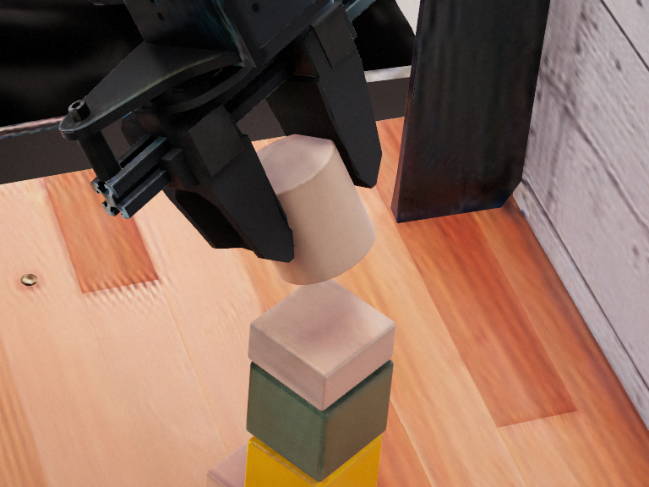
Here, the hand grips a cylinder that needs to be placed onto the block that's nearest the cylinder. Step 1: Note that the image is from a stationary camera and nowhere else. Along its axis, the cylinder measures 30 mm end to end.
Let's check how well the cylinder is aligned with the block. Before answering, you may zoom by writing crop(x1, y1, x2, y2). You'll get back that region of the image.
crop(130, 40, 520, 430)
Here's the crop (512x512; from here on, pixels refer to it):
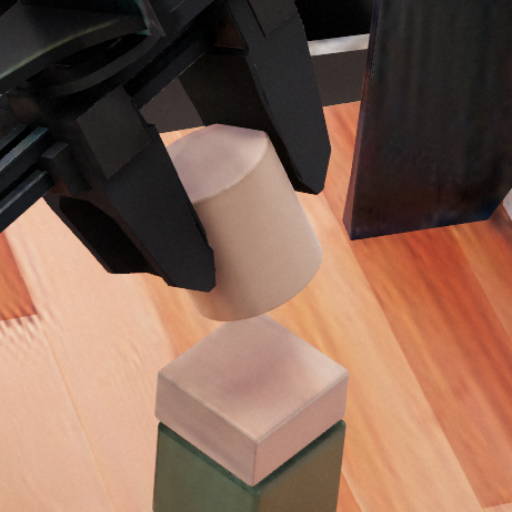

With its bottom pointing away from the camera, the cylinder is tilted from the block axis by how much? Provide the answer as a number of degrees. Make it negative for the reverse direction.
-9

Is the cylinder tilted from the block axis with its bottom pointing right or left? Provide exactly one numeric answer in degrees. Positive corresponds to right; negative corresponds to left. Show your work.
Bottom at (258, 278)
30 mm back along its center line: (201, 162)
If it were straight, that would be at (267, 169)
The difference has a component of 67.1 px left
At about 5.0 px/mm, that's 67.1 / 5.0 = 13.4 mm
Its tail end leans asin(13.4 / 30) = 27° that way, so its bottom points right
So: +27

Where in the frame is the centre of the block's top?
(253, 369)

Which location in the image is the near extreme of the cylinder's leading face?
(250, 319)

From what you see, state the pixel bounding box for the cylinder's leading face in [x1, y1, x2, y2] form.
[194, 234, 323, 323]

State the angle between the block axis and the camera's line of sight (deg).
45°

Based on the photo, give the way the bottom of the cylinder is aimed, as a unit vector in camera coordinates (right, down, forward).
[0.38, 0.78, 0.50]

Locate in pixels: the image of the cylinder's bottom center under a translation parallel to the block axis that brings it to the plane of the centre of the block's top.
(250, 368)
